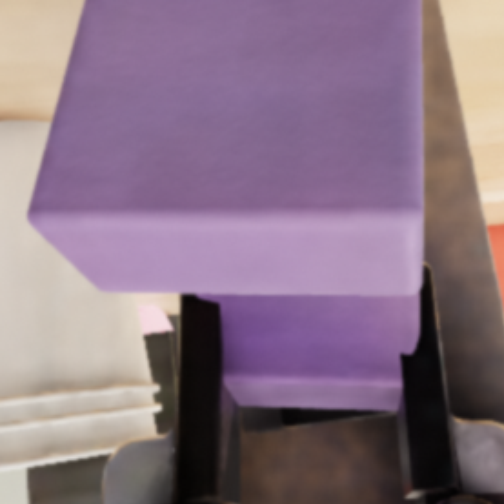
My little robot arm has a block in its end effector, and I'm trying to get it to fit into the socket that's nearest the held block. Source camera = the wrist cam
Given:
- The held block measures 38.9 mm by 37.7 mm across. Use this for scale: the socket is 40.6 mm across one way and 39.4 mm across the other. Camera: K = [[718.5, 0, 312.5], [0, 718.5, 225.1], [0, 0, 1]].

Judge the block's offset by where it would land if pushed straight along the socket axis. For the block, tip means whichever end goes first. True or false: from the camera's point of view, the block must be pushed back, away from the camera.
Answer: True
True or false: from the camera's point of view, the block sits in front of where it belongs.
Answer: True
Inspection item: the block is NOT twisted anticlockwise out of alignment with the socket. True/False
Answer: True
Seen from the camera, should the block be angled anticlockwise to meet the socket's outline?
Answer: Yes
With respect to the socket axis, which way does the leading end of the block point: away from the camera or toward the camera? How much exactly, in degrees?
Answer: away, 4 degrees
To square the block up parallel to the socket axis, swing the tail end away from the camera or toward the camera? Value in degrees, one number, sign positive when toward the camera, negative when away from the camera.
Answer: -4
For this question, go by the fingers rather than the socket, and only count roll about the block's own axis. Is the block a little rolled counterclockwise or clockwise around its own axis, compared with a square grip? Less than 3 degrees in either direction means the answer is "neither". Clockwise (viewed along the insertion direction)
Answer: clockwise
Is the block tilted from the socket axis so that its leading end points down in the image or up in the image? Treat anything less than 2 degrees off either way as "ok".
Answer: down
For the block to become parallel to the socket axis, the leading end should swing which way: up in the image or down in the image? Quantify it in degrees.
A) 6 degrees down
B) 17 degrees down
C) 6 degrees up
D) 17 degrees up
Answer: D
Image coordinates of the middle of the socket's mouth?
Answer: [320, 321]
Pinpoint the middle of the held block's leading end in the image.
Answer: [322, 309]
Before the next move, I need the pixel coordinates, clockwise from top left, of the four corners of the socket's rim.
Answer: [222, 244], [397, 208], [433, 409], [243, 435]
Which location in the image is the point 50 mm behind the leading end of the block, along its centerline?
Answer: [277, 178]
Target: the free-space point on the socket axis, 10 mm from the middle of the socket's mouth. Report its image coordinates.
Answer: [306, 318]
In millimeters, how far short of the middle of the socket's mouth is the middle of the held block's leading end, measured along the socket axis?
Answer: 8.3 mm
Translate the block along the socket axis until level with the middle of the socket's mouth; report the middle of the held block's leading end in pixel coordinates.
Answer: [332, 312]
